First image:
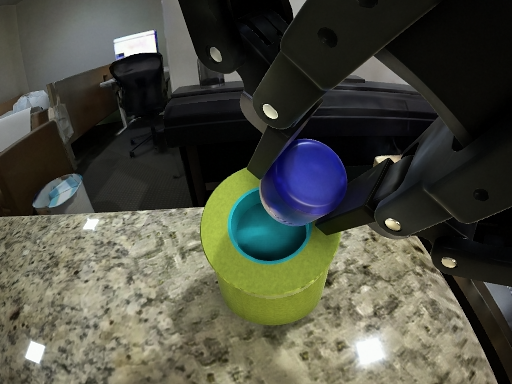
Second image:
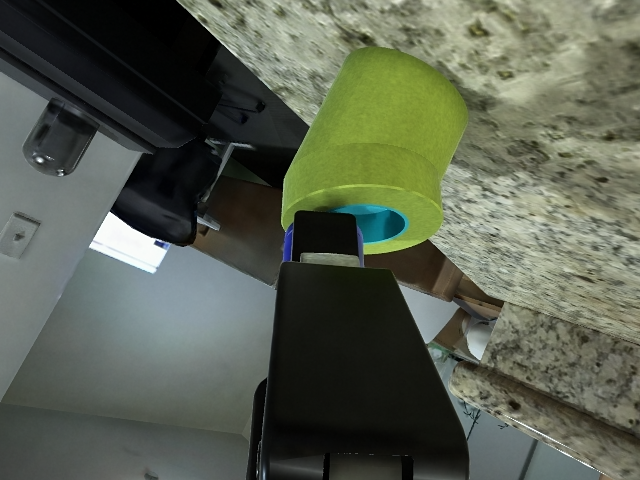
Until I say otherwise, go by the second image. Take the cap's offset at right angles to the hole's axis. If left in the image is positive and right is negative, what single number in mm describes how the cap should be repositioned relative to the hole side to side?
-14.9 mm
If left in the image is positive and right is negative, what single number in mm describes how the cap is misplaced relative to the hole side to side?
+14.9 mm
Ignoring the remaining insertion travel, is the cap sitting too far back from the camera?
No.
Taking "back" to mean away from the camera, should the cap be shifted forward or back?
back
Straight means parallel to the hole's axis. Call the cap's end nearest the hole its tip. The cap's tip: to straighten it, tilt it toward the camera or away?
Toward, by 20°.
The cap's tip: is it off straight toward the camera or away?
Away, by 20°.
